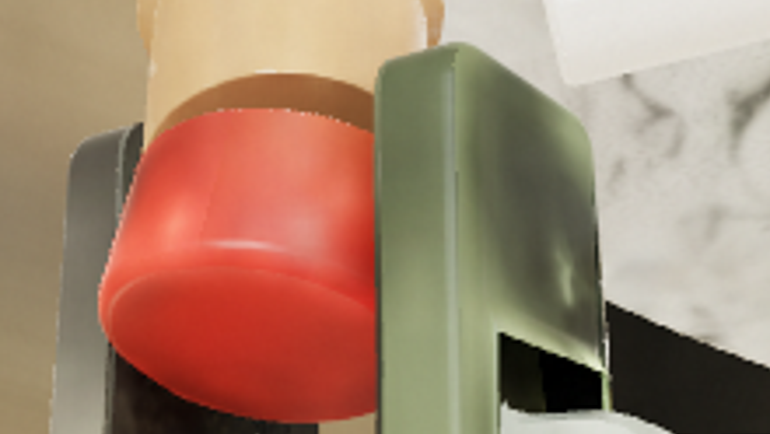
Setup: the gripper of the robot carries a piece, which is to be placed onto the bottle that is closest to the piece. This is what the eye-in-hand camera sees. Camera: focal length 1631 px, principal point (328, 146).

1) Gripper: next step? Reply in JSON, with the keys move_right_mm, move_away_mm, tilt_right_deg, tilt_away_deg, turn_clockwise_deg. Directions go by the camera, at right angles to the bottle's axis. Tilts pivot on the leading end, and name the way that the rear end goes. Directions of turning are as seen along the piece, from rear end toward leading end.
{"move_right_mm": -0.5, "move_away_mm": 0.0, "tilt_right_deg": 8, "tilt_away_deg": -10, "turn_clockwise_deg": 0}
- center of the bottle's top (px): (286, 180)
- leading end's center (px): (293, 207)
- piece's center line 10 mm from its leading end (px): (273, 321)
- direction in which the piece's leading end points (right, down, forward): [0.13, -0.81, 0.57]
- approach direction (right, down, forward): [-0.01, -0.70, 0.71]
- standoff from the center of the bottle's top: 2.9 mm
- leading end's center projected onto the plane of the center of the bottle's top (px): (293, 179)
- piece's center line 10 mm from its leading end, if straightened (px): (292, 308)
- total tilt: 12.9°
